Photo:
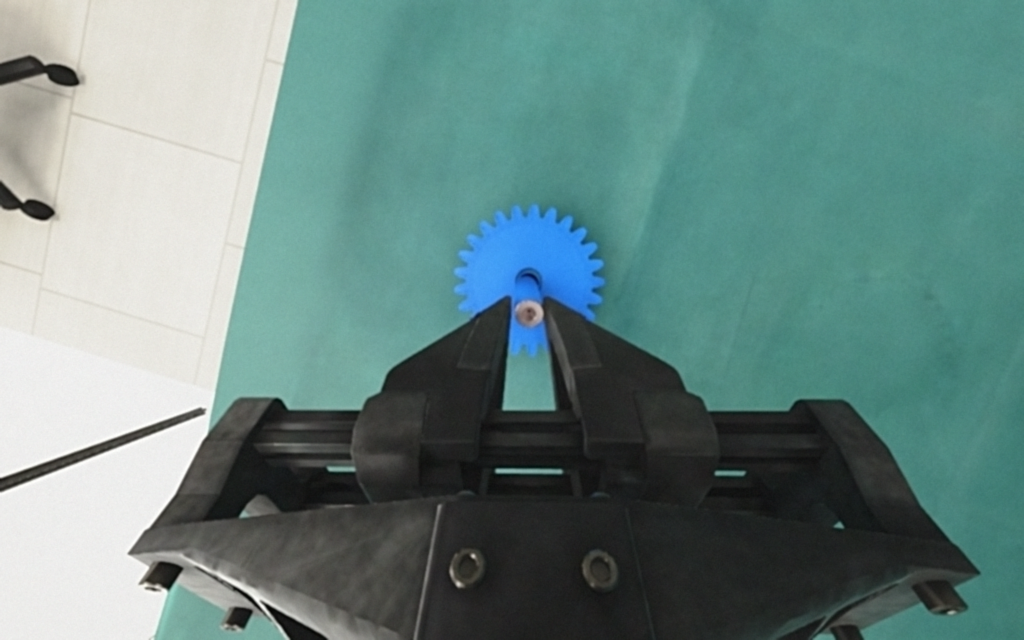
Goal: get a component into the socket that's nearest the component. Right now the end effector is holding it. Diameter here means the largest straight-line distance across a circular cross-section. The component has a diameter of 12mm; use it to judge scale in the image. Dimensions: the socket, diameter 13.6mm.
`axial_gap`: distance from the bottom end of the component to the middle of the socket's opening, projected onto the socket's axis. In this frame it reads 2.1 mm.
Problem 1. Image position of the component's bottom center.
[526, 287]

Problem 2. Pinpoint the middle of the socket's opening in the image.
[528, 281]

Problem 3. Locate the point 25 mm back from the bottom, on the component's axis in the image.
[527, 298]

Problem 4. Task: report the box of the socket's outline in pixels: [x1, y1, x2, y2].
[516, 268, 541, 294]

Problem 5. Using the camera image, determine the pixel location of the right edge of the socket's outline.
[541, 281]

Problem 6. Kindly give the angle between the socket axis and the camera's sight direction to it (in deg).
2 degrees

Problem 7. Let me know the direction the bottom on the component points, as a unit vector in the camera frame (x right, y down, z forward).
[0.01, -0.30, 0.95]

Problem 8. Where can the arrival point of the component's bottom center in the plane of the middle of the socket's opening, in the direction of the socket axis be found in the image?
[526, 287]

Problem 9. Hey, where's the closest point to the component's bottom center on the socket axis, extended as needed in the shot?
[528, 281]

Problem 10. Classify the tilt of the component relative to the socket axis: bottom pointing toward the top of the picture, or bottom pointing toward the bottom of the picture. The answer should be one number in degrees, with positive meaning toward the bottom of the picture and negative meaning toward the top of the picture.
-13

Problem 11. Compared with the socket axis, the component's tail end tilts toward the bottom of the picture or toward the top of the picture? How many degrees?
down, 13 degrees

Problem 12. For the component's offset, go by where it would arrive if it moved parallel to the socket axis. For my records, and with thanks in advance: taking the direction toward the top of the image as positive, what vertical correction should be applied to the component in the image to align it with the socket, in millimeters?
+3 mm

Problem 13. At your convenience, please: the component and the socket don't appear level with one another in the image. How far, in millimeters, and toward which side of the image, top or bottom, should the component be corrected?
Toward the top, 3 mm

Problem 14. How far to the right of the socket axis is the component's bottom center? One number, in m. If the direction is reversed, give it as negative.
-0.001
